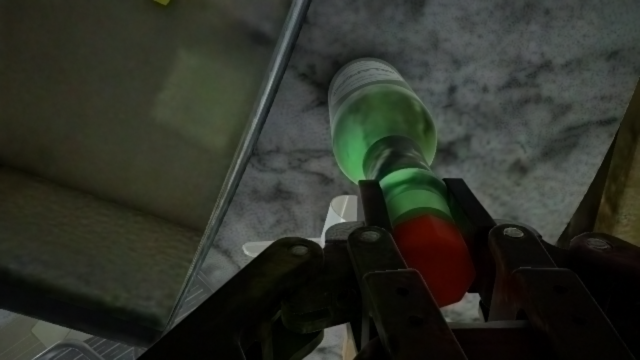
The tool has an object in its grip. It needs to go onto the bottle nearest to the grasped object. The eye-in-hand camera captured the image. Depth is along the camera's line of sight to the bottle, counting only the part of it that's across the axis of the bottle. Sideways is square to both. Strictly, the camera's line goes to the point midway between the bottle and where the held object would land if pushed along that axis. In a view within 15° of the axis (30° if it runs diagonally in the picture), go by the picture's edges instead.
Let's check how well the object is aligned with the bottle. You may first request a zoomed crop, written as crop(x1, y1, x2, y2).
crop(350, 180, 480, 310)
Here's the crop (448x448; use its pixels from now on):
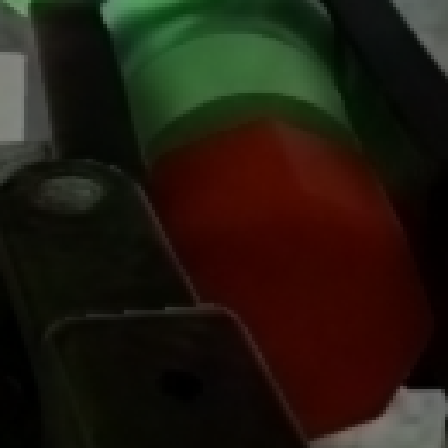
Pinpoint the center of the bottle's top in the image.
(247, 203)
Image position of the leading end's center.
(254, 244)
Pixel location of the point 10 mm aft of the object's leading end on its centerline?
(280, 310)
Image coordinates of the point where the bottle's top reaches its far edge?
(284, 301)
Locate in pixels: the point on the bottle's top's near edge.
(207, 99)
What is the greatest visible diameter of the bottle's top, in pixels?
252 px
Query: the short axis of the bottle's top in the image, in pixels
213 px
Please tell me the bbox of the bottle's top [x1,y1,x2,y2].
[122, 91, 373, 309]
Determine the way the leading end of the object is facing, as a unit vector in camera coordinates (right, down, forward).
[-0.01, -0.40, 0.92]
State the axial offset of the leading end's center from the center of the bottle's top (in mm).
3 mm
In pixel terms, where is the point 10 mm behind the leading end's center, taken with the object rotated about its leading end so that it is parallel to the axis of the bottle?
(280, 311)
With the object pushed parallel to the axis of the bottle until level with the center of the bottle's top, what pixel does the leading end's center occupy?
(248, 227)
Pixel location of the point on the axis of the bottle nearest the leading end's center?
(253, 220)
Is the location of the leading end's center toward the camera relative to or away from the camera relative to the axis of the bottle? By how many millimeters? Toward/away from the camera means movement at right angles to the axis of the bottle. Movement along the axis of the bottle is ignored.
Away, 2 mm
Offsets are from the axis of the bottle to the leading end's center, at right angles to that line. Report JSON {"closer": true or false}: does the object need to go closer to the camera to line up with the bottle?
{"closer": true}
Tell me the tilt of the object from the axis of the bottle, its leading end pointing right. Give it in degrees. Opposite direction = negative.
-0.2
